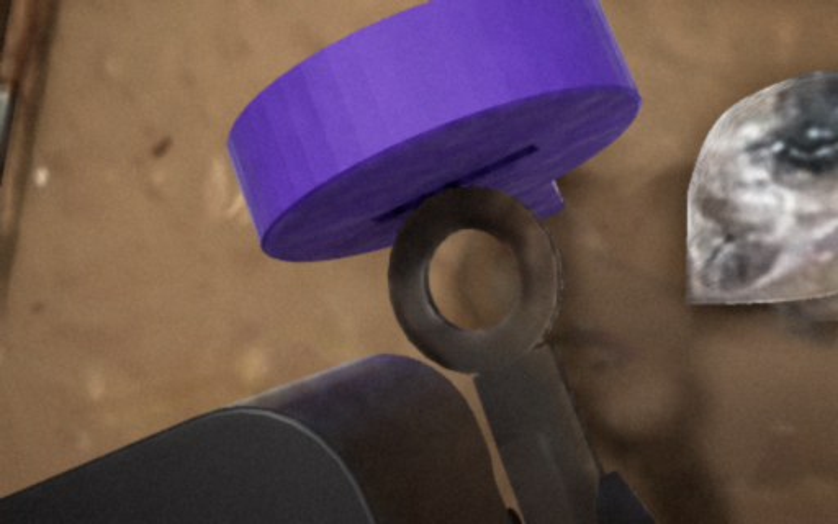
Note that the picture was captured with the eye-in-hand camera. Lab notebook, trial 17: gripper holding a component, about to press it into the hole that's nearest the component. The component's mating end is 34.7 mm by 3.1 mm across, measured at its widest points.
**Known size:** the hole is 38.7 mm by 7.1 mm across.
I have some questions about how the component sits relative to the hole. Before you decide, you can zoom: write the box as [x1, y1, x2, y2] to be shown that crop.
[230, 24, 730, 524]
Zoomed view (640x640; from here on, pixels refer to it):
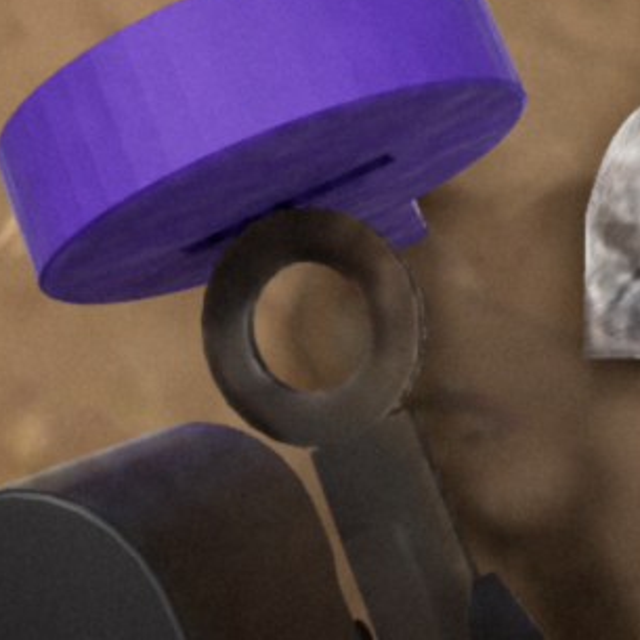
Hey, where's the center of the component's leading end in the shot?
[266, 217]
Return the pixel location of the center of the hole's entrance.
[285, 206]
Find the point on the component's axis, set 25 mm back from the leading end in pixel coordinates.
[320, 357]
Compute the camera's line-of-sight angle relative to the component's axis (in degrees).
79
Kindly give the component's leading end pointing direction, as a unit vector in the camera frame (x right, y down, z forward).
[-0.35, -0.93, 0.14]
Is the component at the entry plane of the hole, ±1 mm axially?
Yes
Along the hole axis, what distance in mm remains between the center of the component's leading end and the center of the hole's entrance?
0.6 mm
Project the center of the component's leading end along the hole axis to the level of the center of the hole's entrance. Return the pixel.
[265, 213]
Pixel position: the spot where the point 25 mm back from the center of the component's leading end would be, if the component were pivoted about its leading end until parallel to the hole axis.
[321, 357]
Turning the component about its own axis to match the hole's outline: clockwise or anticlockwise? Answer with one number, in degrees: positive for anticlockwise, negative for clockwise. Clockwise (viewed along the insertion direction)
-11
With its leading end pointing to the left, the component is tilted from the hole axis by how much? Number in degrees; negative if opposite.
0
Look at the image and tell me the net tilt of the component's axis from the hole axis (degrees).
2
